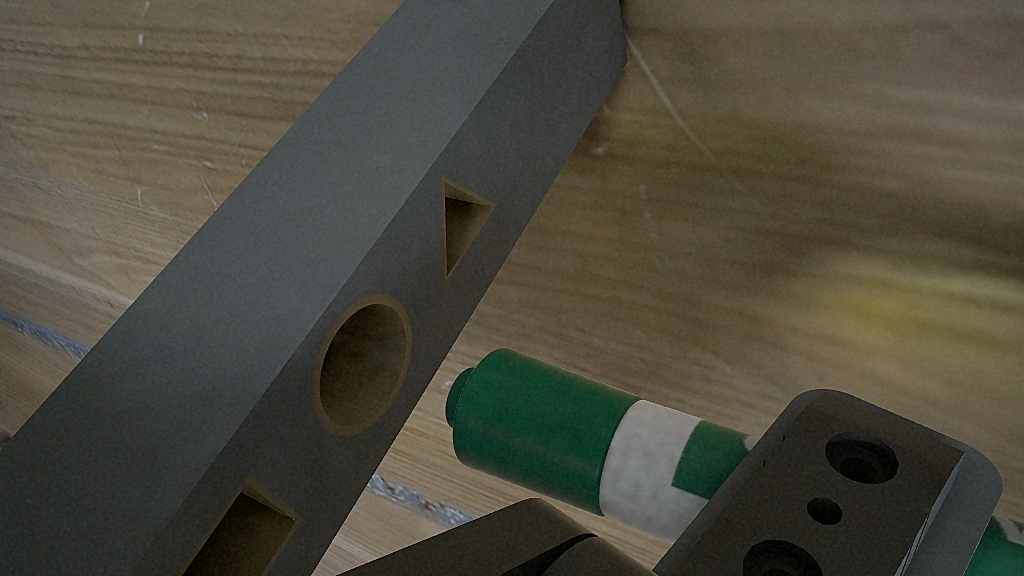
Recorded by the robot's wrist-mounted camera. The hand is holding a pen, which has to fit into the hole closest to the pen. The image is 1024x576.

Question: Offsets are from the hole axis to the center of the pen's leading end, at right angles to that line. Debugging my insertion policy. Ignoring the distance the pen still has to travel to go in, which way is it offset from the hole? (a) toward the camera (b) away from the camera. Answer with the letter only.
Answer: b
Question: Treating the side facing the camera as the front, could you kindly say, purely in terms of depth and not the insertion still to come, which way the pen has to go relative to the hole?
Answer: Toward the front
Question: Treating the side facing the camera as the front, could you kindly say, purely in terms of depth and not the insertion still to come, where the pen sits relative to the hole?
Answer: Behind it
